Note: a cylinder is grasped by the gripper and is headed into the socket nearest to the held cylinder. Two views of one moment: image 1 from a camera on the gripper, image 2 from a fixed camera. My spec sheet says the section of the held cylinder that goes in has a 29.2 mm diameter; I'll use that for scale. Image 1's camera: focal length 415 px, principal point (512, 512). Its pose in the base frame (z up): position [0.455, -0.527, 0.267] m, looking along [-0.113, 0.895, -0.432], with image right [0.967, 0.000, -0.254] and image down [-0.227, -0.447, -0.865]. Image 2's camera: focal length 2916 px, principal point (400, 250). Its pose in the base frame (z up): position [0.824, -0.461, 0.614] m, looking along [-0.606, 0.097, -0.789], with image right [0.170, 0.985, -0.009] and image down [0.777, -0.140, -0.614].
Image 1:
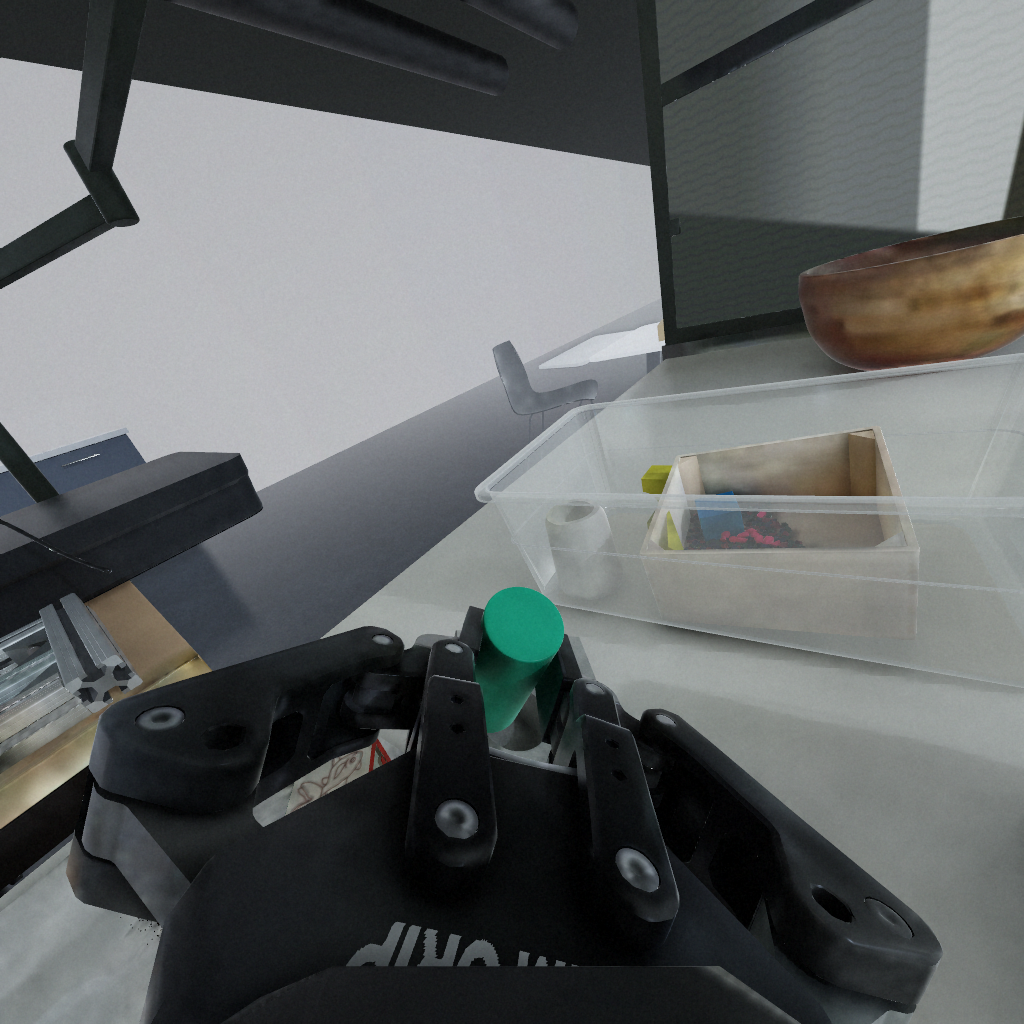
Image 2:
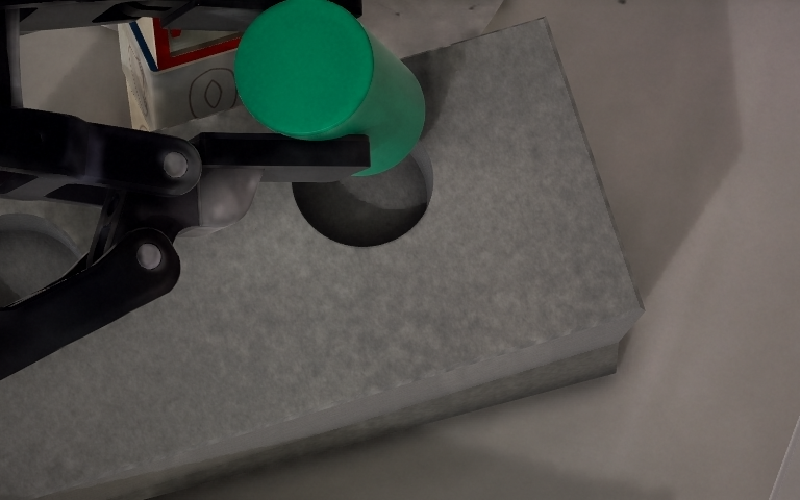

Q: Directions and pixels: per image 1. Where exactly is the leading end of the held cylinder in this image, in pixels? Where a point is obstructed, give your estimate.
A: (488, 697)
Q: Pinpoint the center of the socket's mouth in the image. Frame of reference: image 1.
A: (514, 716)
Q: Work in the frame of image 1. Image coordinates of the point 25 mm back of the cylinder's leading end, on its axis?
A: (501, 671)
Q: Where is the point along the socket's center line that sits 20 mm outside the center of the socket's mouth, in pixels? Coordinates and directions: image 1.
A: (524, 684)
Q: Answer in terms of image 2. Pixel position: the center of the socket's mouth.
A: (362, 178)
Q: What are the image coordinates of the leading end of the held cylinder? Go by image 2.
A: (361, 113)
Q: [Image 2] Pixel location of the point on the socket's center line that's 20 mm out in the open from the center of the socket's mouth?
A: (367, 158)
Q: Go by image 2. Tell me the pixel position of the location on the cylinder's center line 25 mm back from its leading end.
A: (336, 95)
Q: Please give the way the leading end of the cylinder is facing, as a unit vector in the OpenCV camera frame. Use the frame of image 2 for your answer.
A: [0.20, 0.11, 0.97]
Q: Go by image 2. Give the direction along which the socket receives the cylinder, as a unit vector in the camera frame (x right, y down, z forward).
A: [-0.07, 0.19, 0.98]
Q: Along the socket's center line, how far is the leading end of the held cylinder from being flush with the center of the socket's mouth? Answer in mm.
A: 7 mm
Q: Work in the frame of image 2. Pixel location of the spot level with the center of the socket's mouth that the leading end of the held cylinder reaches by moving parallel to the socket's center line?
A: (360, 120)
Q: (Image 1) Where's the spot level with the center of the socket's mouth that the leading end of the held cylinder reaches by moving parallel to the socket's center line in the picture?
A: (484, 708)
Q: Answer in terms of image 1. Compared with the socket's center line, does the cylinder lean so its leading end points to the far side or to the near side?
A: far side
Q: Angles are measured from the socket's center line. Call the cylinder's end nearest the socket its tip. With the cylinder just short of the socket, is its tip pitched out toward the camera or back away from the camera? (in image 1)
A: Back away from the camera
